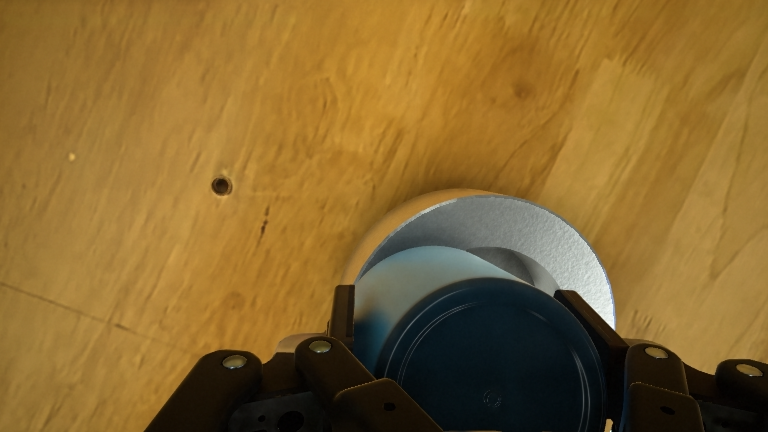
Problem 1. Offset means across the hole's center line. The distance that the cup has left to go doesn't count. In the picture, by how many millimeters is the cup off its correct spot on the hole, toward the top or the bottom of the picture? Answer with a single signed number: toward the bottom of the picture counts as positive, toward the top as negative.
-4 mm
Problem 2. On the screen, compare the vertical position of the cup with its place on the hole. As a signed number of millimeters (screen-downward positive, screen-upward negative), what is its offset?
-4 mm
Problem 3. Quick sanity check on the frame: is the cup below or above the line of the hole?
Above
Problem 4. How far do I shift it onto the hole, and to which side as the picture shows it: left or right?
26 mm to the right
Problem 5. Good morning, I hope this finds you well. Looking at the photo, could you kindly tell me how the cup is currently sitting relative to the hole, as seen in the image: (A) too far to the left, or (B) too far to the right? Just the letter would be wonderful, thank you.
A
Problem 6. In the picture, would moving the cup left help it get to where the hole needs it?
No
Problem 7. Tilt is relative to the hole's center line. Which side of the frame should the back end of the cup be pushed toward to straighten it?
Right
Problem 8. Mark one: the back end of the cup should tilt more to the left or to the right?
right
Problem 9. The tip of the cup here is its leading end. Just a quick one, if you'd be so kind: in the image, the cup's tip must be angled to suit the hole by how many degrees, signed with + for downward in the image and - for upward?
-13°
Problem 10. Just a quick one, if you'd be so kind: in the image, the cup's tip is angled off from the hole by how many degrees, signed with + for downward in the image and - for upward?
+13°
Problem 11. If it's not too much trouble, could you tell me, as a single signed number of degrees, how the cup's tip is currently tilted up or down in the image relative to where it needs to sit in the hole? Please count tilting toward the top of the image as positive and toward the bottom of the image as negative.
-13°
